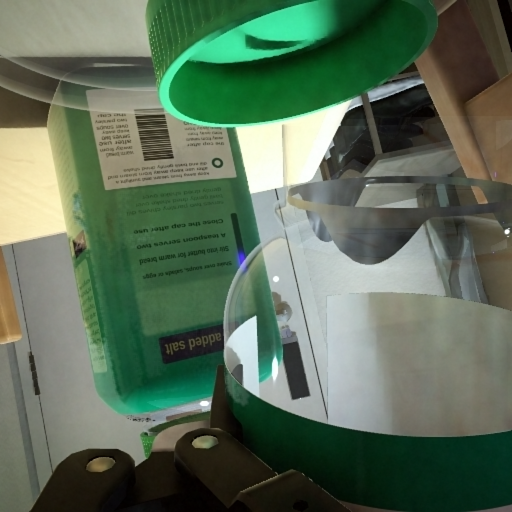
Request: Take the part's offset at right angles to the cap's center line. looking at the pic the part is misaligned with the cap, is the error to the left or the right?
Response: to the right
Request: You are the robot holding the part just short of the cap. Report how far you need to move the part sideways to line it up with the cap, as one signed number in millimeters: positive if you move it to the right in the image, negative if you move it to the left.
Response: -18.7 mm
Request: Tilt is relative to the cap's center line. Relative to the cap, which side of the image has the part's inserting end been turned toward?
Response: Right
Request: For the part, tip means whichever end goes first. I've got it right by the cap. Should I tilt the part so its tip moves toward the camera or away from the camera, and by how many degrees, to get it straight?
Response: Tip away from the camera, 18°
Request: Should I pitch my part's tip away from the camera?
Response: Yes.
